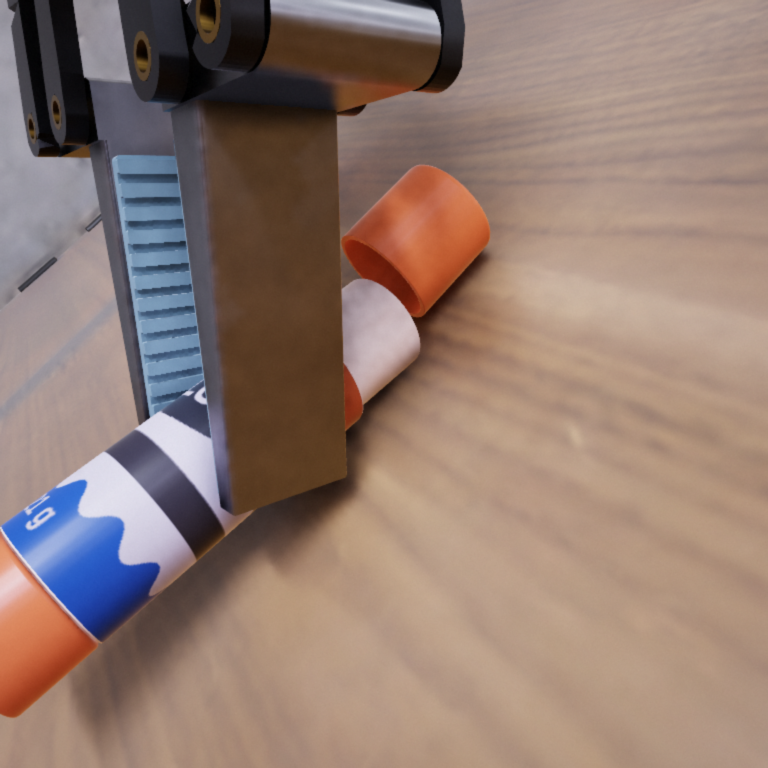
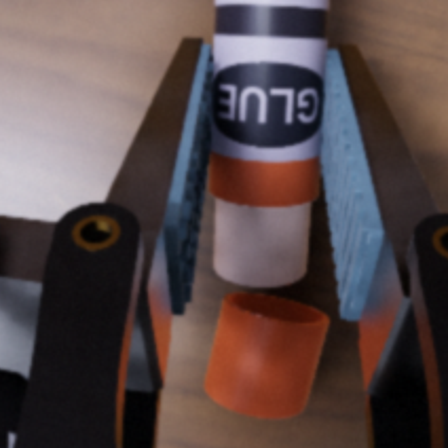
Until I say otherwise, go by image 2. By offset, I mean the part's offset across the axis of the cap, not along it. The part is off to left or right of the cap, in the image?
Left
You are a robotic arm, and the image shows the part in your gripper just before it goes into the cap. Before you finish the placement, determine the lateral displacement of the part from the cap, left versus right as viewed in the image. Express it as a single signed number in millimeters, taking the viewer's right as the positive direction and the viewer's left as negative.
-6 mm
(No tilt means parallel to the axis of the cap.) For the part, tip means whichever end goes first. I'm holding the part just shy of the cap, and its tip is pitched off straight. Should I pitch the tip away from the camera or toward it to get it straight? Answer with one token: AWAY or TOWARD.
TOWARD
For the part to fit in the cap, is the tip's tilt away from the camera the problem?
Yes
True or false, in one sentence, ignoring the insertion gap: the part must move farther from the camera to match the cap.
False, it must not move farther from the camera.
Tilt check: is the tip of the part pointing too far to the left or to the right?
right
